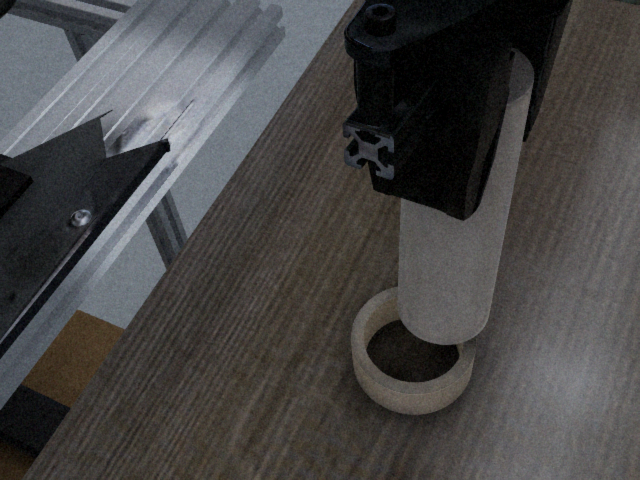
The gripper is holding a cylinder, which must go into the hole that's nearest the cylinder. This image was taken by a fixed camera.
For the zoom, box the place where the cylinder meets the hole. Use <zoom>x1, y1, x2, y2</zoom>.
<zoom>320, 160, 580, 420</zoom>
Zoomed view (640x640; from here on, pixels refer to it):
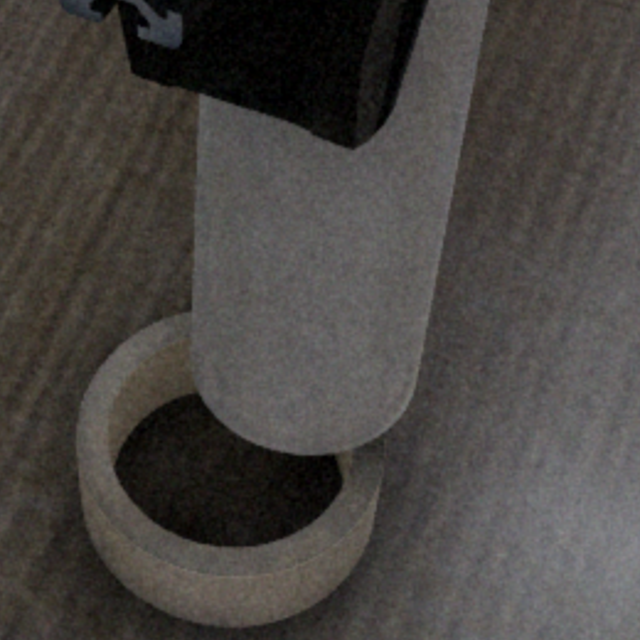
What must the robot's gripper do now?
Tilt the cylinder's tail end 5° towards the camera, pivoting on its leading end. Shift the cylinder 9 mm left and 8 mm towards the camera. Then guide it straight in.
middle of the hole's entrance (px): [229, 435]
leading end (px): [302, 363]
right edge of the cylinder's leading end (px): [416, 374]
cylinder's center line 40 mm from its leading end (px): [325, 156]
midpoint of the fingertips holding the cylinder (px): [340, 1]
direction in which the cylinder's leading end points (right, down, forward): [0.06, 0.67, 0.74]
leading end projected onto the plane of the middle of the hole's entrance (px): [299, 392]
